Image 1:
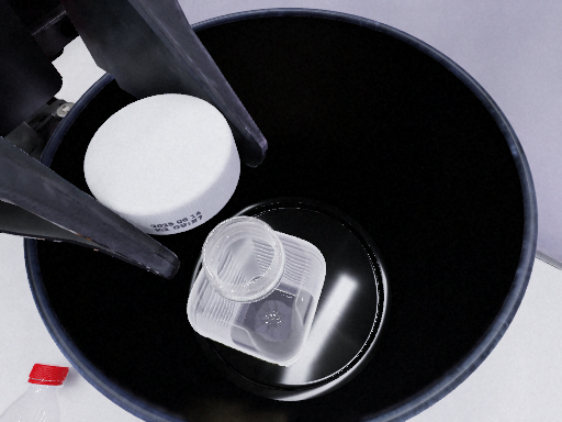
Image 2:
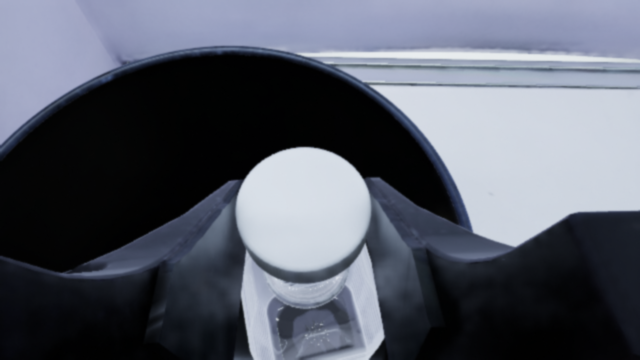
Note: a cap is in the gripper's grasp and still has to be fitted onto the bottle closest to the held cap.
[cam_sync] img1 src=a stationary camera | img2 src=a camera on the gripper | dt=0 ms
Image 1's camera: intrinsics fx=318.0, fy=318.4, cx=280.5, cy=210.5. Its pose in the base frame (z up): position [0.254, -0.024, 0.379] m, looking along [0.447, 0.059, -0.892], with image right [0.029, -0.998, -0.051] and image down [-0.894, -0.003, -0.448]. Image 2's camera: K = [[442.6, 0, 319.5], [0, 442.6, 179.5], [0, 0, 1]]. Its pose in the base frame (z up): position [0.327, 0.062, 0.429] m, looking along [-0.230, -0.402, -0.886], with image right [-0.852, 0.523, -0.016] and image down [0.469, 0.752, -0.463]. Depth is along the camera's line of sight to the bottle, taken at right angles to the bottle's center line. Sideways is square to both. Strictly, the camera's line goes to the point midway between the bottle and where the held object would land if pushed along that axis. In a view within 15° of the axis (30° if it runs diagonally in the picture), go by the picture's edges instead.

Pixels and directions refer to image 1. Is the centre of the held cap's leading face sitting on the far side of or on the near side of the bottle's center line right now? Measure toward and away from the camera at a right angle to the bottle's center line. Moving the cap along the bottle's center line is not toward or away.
Far side
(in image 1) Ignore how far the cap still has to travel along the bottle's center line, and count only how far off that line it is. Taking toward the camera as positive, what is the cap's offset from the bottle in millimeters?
-7 mm
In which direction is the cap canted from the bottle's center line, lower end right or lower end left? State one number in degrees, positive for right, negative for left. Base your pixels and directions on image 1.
+0.4
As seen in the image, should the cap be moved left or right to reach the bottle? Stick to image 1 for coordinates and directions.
Right
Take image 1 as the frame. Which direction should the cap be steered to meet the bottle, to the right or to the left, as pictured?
It should be steered to the right.
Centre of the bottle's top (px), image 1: [240, 249]
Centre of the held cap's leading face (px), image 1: [174, 172]
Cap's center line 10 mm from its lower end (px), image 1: [160, 152]
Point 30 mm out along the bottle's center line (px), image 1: [226, 222]
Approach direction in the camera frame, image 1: [0.05, 0.45, 0.89]
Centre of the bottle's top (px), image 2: [304, 252]
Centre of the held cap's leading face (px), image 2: [304, 220]
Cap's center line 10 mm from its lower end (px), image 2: [303, 207]
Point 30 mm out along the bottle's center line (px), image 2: [300, 226]
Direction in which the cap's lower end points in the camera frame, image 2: [0.01, 0.46, 0.89]
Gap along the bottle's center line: 60 mm
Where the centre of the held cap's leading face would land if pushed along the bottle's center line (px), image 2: [311, 273]
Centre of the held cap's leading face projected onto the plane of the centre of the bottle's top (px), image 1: [219, 244]
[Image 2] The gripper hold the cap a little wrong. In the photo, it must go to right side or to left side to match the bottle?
Left side
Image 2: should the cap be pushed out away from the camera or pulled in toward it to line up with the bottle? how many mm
pushed out away from the camera, 10 mm
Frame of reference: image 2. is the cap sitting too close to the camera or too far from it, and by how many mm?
too close to the camera, 10 mm
